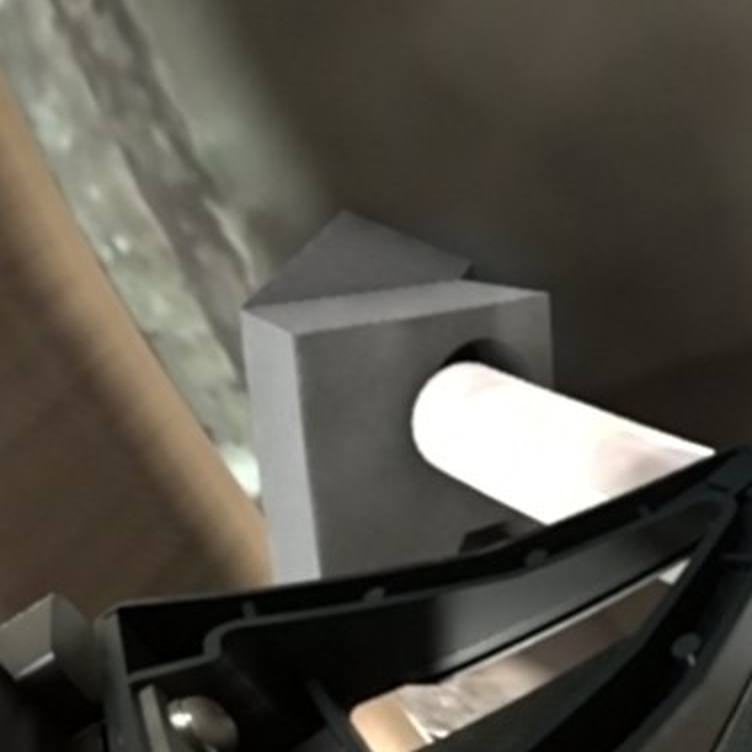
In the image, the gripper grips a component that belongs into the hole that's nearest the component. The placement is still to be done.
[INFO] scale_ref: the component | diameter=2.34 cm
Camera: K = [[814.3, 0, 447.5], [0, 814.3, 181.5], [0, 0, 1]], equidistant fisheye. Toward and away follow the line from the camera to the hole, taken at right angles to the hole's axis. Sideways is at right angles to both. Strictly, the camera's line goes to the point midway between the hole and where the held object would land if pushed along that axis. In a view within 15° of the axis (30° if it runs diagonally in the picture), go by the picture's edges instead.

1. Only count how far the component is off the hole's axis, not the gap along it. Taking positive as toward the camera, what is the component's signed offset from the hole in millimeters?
+5 mm

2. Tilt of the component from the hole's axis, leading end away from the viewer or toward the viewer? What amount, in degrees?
5 deg away

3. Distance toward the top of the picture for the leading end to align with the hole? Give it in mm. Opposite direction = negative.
6
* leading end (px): (463,417)
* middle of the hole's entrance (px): (482,397)
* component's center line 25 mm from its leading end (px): (521,444)
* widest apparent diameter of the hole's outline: 121 px
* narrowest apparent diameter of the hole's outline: 100 px
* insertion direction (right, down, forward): [-0.49, 0.03, 0.87]
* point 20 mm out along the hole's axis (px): (536,416)
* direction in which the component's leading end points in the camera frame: [-0.41, 0.06, 0.91]
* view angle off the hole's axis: 34 deg
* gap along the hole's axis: 3 mm
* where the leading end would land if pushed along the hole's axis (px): (456,414)
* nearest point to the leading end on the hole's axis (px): (490,399)
